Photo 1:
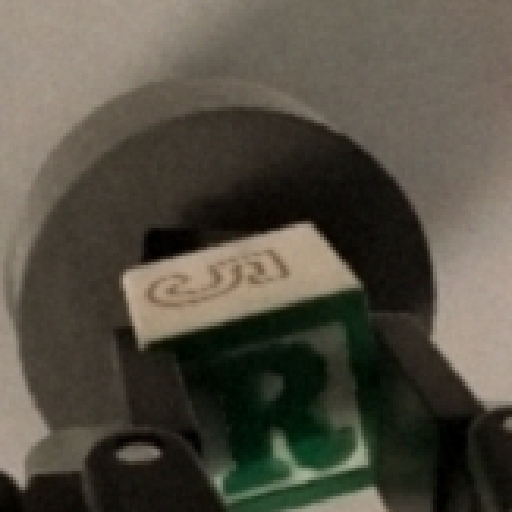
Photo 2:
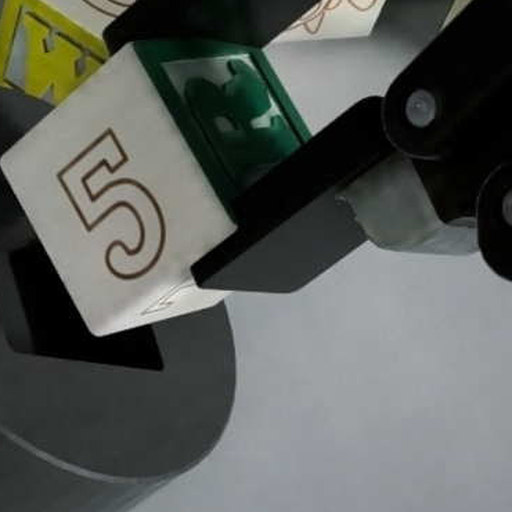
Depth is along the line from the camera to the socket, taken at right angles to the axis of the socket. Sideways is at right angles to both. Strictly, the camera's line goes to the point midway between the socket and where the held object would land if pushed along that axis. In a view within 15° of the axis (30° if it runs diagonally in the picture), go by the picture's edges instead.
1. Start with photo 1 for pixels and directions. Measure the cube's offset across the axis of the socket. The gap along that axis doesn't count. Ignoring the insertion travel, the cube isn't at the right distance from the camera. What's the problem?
It's too close to the camera.
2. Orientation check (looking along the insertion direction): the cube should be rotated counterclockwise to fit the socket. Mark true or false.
False
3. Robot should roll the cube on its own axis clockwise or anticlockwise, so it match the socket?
clockwise
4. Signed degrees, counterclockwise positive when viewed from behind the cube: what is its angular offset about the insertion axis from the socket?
+18
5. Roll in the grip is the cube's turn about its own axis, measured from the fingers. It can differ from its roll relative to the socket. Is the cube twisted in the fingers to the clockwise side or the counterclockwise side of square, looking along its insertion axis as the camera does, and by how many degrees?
the counterclockwise side, 13 degrees
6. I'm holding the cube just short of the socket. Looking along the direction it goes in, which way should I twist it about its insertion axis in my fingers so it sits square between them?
Clockwise
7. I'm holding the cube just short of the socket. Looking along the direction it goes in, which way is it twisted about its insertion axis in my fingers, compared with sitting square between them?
Counterclockwise
